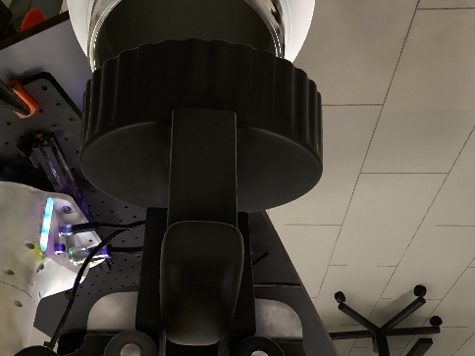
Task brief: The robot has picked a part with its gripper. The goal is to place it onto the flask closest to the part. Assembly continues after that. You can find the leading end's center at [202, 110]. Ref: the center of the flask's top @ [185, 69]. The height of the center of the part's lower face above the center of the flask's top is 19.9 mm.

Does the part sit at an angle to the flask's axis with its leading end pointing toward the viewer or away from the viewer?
toward

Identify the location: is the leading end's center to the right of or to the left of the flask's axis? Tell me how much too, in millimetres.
right, 6.1 mm

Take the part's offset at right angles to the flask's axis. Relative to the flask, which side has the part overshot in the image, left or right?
Right
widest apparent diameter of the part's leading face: 236 px
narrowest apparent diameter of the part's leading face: 125 px
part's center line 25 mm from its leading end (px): [197, 189]
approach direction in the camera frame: [0.04, -0.81, 0.58]
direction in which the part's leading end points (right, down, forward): [0.06, -0.96, 0.28]
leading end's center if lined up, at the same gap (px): [181, 110]
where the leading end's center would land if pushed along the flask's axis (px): [203, 69]
